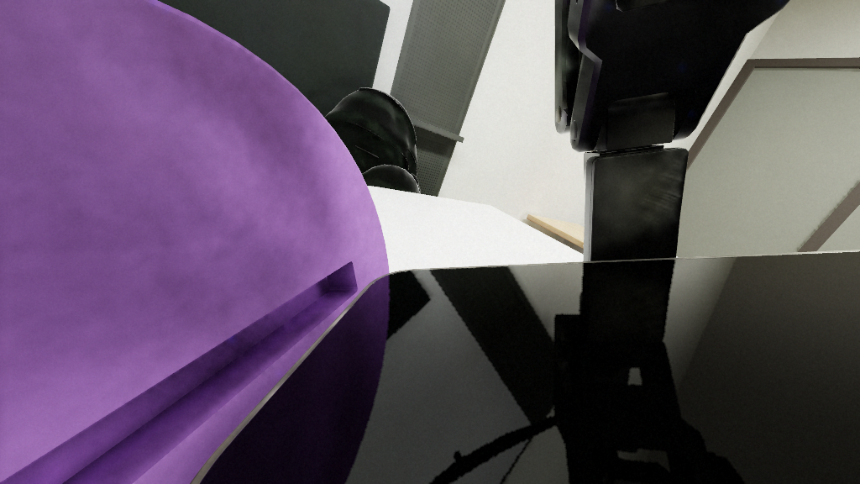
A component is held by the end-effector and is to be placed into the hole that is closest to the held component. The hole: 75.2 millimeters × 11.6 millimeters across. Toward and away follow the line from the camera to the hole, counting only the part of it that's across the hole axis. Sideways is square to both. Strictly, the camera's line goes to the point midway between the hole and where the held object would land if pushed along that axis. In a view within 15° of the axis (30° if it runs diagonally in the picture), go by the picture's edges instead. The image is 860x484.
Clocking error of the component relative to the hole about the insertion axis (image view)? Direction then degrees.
CCW 1.8 deg
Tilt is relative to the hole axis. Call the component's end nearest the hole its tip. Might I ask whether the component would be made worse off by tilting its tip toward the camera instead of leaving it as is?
Yes
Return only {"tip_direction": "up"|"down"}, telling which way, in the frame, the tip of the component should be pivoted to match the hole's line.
{"tip_direction": "up"}
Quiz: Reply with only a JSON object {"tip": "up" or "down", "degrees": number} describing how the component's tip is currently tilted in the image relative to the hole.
{"tip": "down", "degrees": 2.5}
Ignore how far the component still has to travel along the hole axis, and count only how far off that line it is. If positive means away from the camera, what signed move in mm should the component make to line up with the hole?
-2 mm
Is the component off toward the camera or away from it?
away
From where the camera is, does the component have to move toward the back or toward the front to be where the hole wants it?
front
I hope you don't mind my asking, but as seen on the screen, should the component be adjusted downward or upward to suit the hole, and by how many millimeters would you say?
Upward, 2 mm
